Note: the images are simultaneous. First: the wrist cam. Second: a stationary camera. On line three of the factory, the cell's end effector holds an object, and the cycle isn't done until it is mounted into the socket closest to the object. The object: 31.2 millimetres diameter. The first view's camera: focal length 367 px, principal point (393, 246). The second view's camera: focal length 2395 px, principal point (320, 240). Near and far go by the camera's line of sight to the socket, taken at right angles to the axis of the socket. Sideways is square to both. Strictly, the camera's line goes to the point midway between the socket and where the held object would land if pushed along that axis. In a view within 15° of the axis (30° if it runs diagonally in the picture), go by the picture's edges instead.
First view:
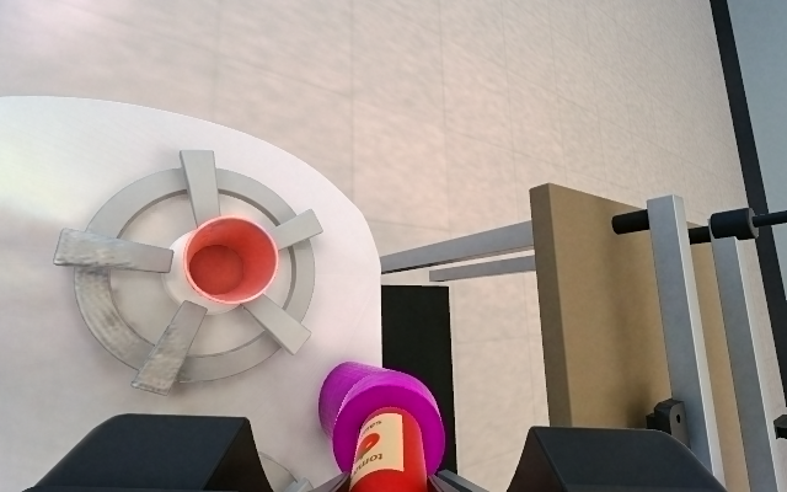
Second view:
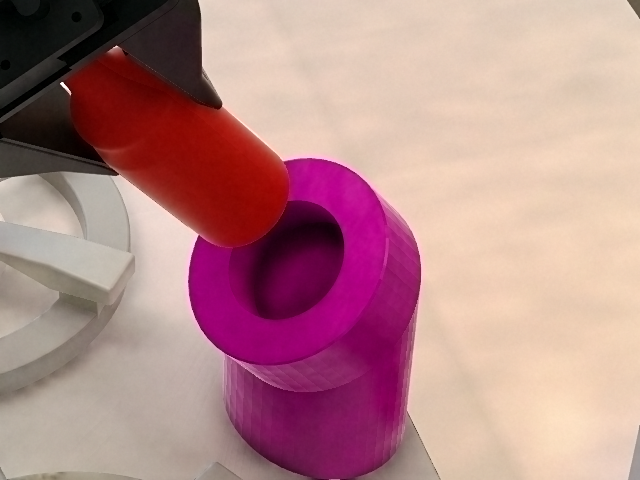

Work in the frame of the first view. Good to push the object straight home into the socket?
Not yet. Move the object 12.5 mm away from the viewer. Then push it straight in.
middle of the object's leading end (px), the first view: (390, 436)
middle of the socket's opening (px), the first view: (388, 441)
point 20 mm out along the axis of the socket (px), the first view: (388, 461)
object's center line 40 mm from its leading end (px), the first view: (388, 487)
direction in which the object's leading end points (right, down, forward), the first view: [0.01, 0.01, 1.00]
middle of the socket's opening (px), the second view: (285, 259)
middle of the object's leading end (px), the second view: (242, 197)
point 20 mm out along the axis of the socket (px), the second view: (253, 232)
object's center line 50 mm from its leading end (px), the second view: (153, 125)
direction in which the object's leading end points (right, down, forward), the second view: [0.44, 0.37, 0.82]
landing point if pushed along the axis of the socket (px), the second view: (273, 224)
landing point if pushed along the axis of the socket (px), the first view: (390, 418)

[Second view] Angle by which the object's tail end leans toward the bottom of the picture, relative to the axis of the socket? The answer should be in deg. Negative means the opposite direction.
1
